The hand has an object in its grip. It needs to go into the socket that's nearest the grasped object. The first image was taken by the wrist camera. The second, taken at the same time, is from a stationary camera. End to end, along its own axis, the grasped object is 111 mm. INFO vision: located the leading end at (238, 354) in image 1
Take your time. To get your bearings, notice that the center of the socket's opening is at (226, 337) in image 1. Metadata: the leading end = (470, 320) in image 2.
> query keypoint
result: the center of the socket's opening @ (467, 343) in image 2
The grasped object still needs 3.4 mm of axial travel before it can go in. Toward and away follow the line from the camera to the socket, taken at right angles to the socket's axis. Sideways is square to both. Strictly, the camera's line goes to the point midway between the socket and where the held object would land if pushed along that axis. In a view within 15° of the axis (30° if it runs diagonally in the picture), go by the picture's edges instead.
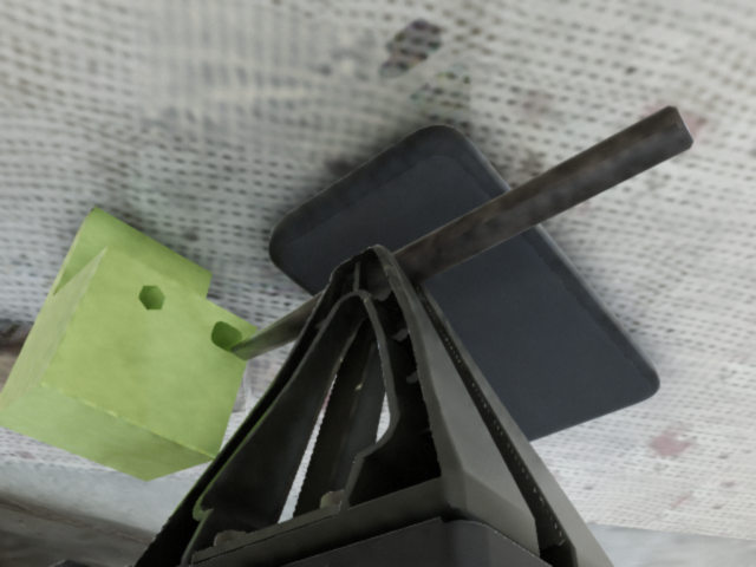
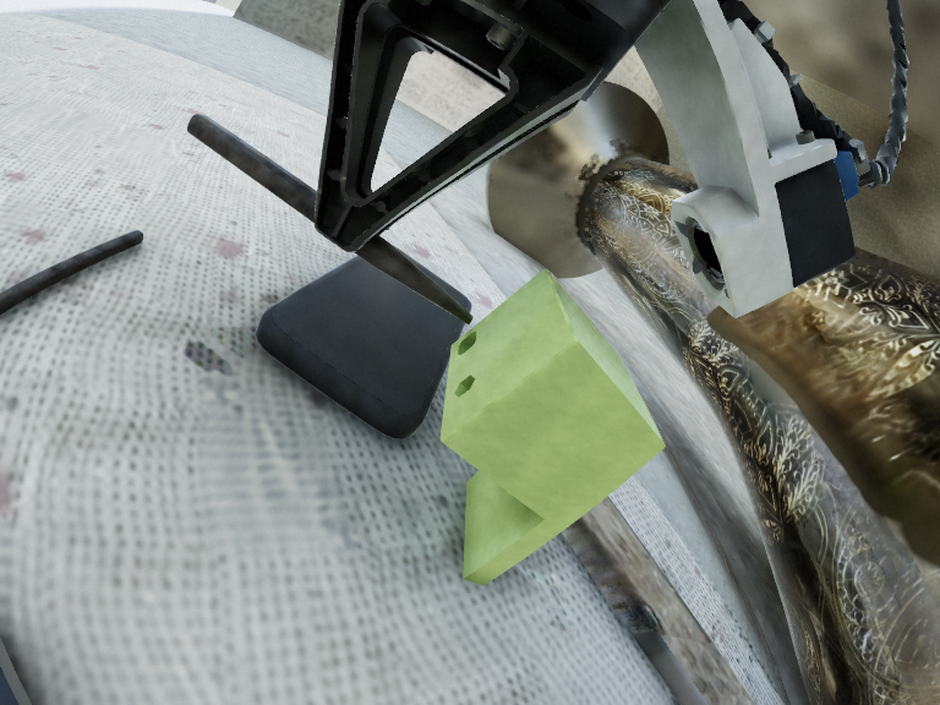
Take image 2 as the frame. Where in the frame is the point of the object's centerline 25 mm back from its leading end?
(399, 267)
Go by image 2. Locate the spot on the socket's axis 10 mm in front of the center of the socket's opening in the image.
(442, 319)
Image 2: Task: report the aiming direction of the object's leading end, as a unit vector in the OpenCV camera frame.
[0.80, 0.58, 0.14]
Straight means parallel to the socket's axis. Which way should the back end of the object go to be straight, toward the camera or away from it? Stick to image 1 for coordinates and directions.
Toward the camera, by 14°.
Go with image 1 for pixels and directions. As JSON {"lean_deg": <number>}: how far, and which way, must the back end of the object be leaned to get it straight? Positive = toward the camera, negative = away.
{"lean_deg": 14}
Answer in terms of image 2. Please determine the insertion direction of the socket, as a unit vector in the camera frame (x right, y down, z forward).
[0.68, 0.64, 0.35]
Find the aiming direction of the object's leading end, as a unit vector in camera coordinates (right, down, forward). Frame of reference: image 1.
[-0.78, 0.40, 0.47]
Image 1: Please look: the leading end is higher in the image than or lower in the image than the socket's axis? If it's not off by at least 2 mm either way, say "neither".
Lower
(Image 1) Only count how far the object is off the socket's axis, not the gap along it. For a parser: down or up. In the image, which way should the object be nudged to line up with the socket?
up
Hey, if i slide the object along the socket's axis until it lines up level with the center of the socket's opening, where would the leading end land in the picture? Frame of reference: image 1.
(231, 358)
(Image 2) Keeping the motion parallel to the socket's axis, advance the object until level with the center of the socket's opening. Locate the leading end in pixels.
(479, 328)
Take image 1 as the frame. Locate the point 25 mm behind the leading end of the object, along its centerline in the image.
(313, 316)
